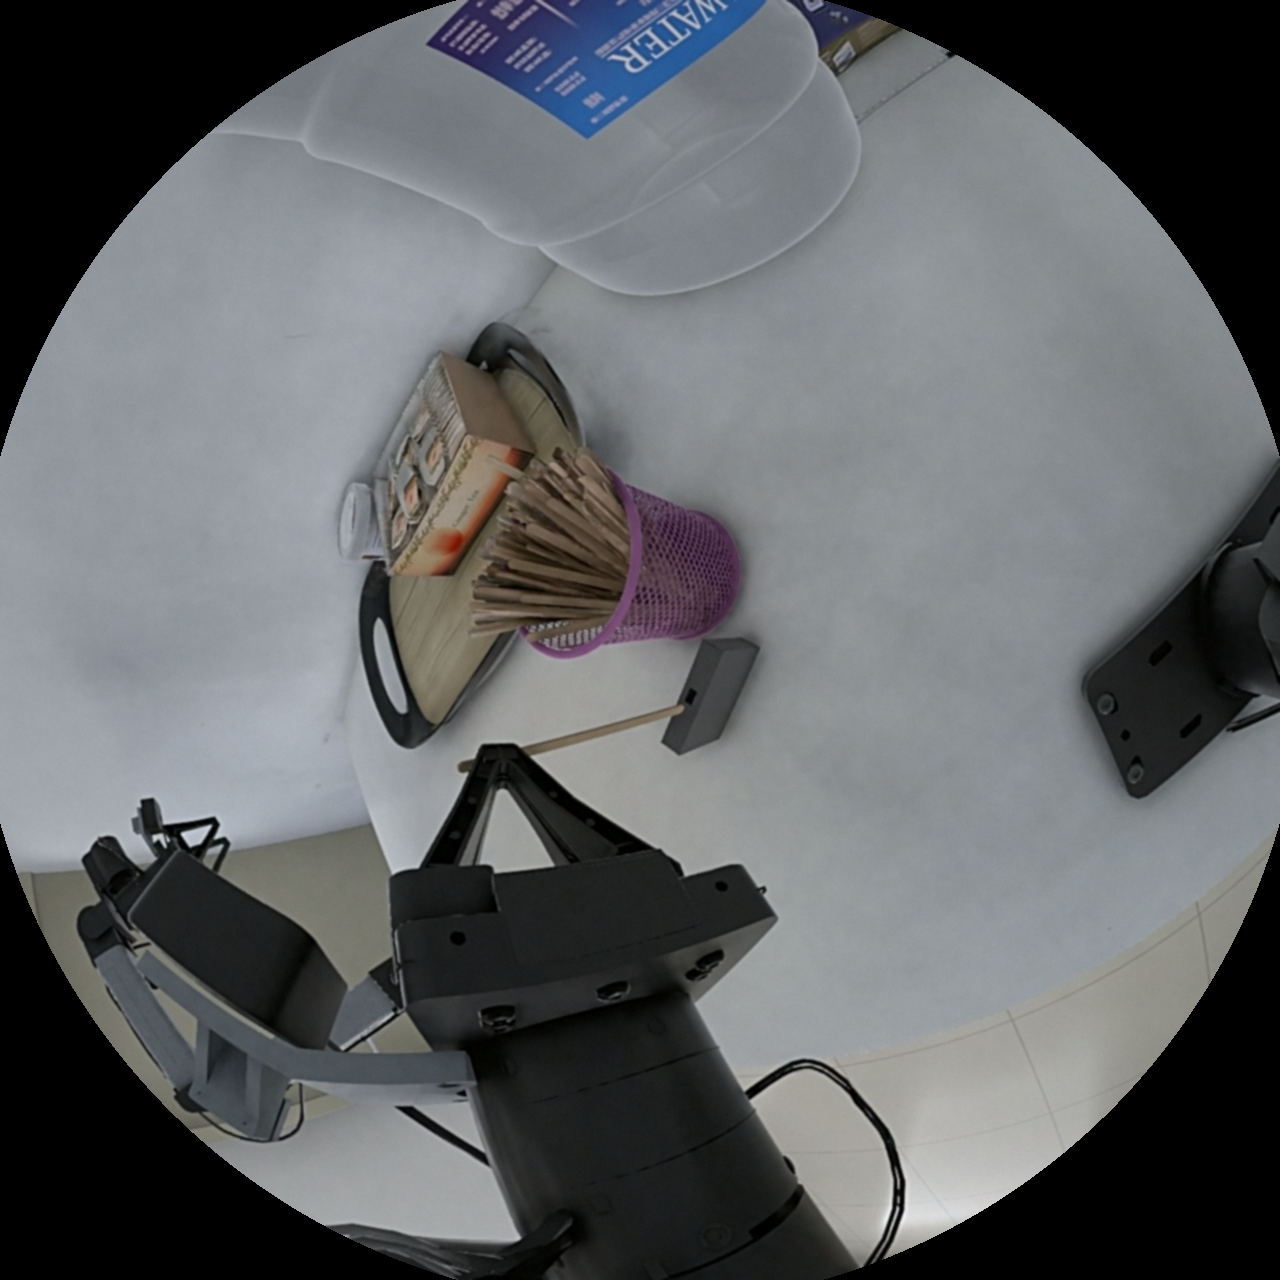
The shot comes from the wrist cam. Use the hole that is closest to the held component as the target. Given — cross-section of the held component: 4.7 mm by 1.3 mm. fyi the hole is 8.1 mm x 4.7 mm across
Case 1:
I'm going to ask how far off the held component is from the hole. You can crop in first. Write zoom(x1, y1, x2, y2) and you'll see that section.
zoom(620, 630, 720, 730)
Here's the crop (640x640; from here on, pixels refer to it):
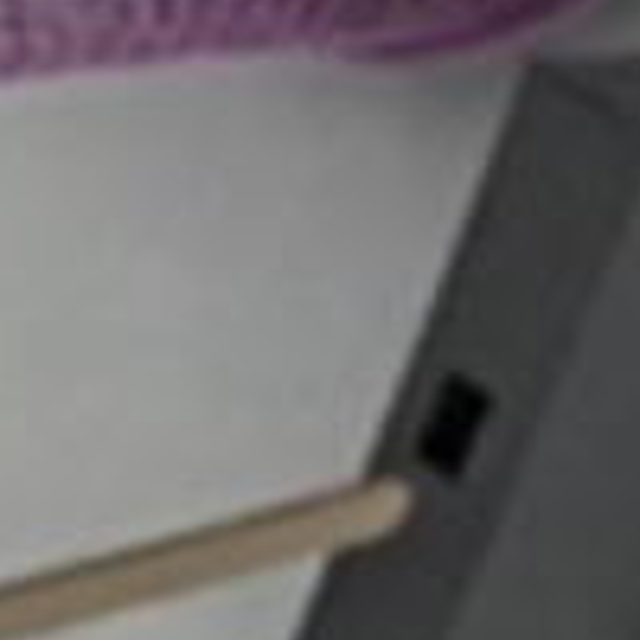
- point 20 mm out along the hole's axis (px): (304, 461)
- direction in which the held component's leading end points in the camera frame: [0.76, -0.11, 0.64]

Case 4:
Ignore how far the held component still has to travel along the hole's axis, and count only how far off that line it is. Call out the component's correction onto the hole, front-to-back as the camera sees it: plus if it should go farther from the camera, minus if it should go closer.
+2.1 mm
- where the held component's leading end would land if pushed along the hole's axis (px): (488, 475)
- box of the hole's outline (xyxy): [411, 367, 494, 485]
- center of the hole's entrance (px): (452, 426)
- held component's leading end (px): (400, 499)
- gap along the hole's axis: 12.3 mm
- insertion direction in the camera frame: [0.63, -0.03, 0.78]

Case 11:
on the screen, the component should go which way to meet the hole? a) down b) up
b
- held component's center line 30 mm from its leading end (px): (88, 591)

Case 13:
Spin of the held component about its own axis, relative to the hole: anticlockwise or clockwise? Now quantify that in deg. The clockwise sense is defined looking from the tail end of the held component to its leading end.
Can't tell exactly from this view: somewhere between 13 degrees clockwise and 17 degrees anticlockwise. I'd look again from closer, or from another side.

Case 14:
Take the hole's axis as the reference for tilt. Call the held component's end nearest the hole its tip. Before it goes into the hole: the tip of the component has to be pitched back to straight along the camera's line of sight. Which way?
Away from the lens

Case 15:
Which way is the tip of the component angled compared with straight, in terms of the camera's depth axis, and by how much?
Toward the camera, 12°
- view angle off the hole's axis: 34 degrees
